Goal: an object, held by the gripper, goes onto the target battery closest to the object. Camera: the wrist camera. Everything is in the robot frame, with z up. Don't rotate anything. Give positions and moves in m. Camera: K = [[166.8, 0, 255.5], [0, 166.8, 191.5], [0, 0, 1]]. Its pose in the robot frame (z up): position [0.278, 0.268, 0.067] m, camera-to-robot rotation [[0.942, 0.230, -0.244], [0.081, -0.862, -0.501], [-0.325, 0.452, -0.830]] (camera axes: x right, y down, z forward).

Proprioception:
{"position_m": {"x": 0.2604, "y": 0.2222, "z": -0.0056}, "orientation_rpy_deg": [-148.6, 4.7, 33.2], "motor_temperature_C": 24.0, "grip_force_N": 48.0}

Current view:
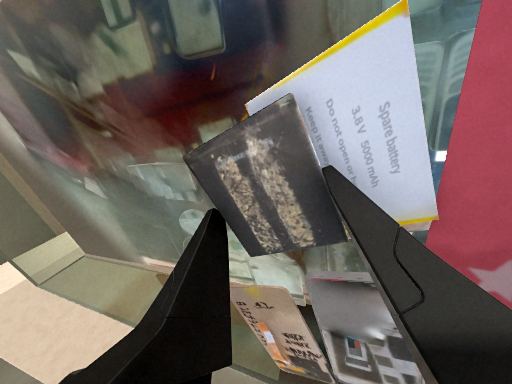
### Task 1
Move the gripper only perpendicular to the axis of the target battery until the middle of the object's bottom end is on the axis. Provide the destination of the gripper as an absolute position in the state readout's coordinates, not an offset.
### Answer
{"x": 0.2898, "y": 0.2455, "z": -0.0056}
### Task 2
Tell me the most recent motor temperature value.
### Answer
24.0 C
